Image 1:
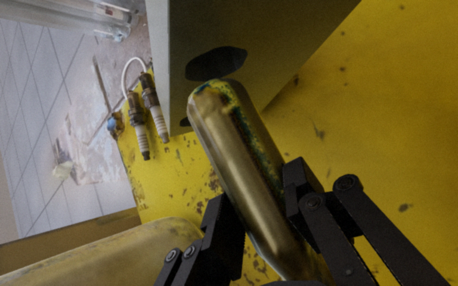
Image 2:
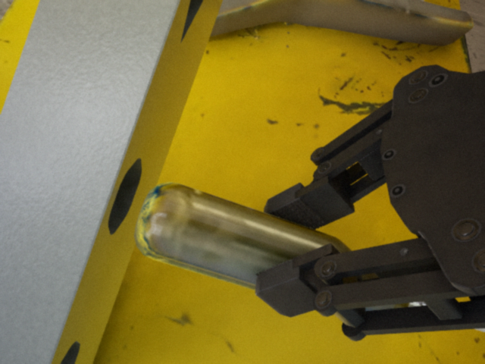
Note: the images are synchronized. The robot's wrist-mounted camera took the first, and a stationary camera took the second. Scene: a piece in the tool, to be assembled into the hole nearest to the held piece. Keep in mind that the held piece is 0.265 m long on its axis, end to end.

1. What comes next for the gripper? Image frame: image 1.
Tilt the piece's tail end 8.9° left and 2.2° toward the camera, pivoting on its leading end. Move the piece 6.5 mm right and 0.9 mm toward the camera. Then push it straight in.
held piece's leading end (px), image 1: [207, 87]
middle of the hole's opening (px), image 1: [216, 65]
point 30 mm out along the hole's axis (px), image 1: [237, 128]
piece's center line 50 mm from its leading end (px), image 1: [260, 190]
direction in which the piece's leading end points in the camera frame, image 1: [-0.45, -0.88, 0.14]
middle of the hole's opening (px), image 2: [126, 196]
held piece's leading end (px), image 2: [140, 212]
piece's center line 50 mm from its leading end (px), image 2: [271, 255]
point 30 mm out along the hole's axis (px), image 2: [204, 224]
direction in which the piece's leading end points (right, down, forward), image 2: [-0.93, -0.32, -0.17]
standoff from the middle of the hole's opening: 7.8 mm
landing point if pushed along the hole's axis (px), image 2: [118, 204]
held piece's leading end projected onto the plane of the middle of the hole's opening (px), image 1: [202, 71]
